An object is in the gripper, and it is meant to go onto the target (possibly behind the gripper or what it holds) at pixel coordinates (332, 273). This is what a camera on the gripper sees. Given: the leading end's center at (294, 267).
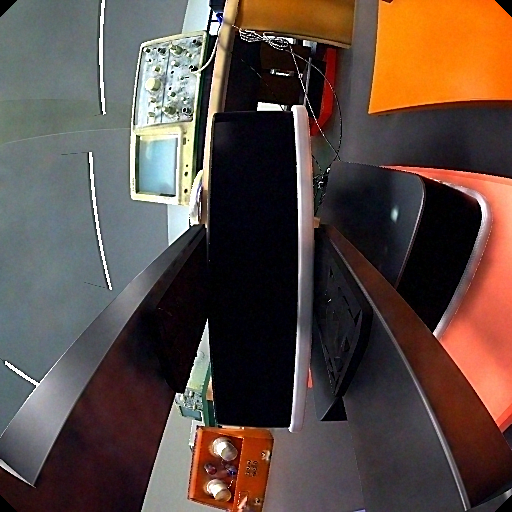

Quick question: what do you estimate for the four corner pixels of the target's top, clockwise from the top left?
(331, 159), (429, 174), (316, 427), (299, 302)

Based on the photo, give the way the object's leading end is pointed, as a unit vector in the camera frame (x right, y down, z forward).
[1.00, 0.00, -0.04]

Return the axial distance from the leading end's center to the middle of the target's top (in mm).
19.5 mm

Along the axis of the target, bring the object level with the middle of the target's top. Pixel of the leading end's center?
(332, 272)

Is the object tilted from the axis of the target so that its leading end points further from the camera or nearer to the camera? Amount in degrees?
Nearer, 2°

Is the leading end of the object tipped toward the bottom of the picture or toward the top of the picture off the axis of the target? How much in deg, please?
Up, 8°

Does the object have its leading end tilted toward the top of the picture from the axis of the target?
Yes

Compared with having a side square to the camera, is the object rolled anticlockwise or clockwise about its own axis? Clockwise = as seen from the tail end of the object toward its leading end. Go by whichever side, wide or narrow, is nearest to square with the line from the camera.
Clockwise

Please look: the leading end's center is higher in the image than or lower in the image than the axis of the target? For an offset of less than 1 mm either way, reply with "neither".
neither

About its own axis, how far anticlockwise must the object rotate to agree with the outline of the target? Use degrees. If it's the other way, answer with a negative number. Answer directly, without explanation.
-23

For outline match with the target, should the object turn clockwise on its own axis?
Yes

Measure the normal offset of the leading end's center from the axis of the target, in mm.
0.4 mm
